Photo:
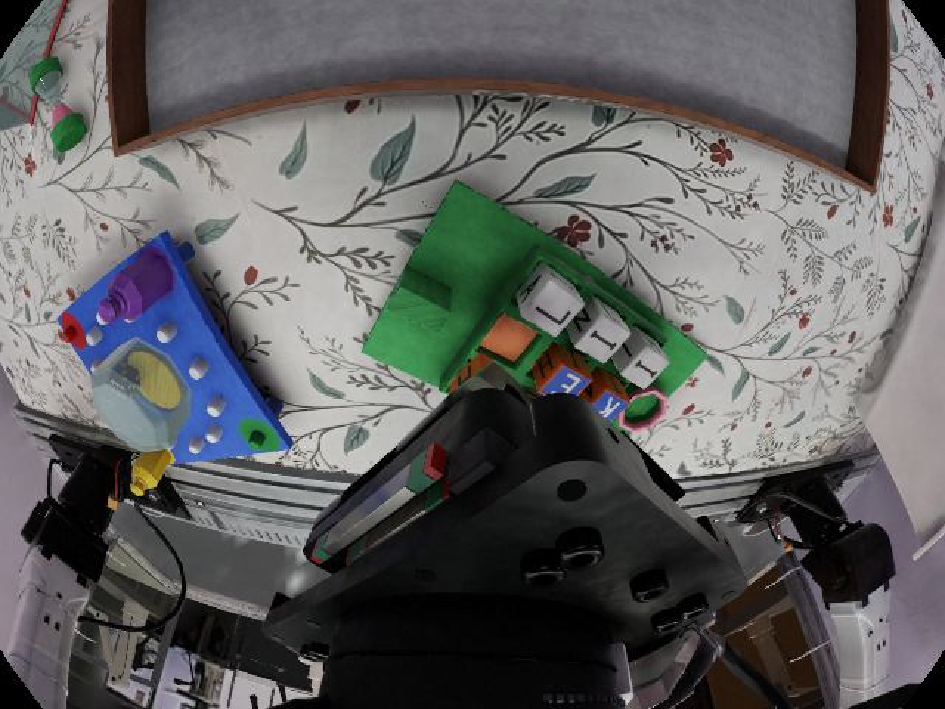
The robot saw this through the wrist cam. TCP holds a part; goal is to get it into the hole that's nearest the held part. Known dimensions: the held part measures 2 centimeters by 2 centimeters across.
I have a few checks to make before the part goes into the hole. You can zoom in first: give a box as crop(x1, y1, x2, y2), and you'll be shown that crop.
crop(390, 220, 620, 450)
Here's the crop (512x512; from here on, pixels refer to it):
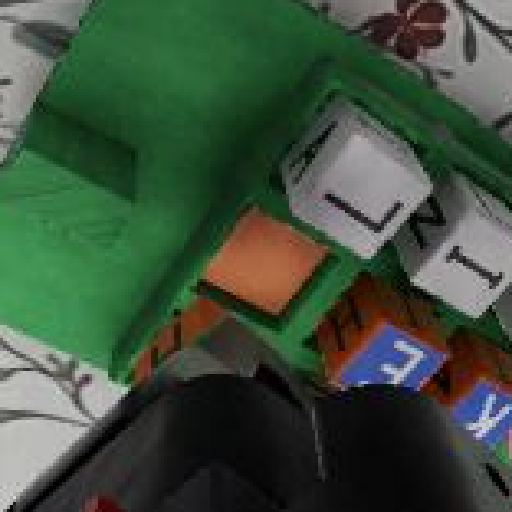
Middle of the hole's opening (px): [266, 272]
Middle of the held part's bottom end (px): [206, 354]
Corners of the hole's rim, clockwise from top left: [250, 205], [342, 256], [279, 333], [190, 289]
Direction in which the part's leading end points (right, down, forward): [-0.02, -0.50, 0.86]
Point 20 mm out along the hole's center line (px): [276, 328]
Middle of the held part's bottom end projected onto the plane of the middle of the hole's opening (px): [200, 279]
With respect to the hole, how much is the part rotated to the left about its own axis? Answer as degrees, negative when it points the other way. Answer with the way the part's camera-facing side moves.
-10
